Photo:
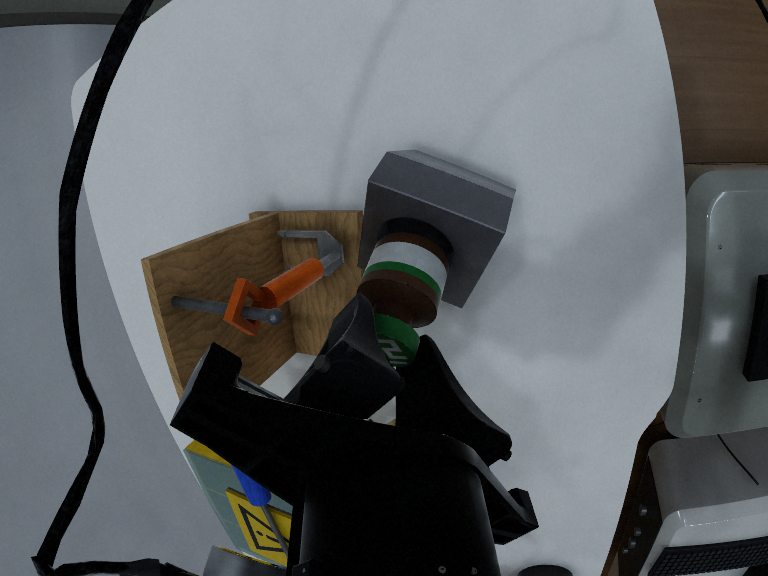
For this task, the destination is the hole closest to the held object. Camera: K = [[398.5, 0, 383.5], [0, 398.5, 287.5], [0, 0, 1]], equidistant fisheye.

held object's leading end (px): (411, 258)
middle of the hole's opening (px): (414, 247)
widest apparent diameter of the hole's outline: 81 px
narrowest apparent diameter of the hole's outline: 51 px
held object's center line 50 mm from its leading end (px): (385, 336)
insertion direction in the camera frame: [0.36, -0.77, 0.53]
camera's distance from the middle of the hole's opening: 21.7 cm
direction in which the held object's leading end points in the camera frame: [0.29, -0.79, 0.55]
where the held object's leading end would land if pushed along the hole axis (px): (414, 252)

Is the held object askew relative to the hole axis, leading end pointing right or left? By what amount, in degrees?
left, 4 deg

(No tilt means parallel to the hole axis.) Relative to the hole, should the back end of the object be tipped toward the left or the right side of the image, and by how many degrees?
Toward the left side, 4 degrees

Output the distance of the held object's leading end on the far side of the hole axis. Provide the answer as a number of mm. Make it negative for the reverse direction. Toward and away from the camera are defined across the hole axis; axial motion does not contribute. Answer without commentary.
4.1
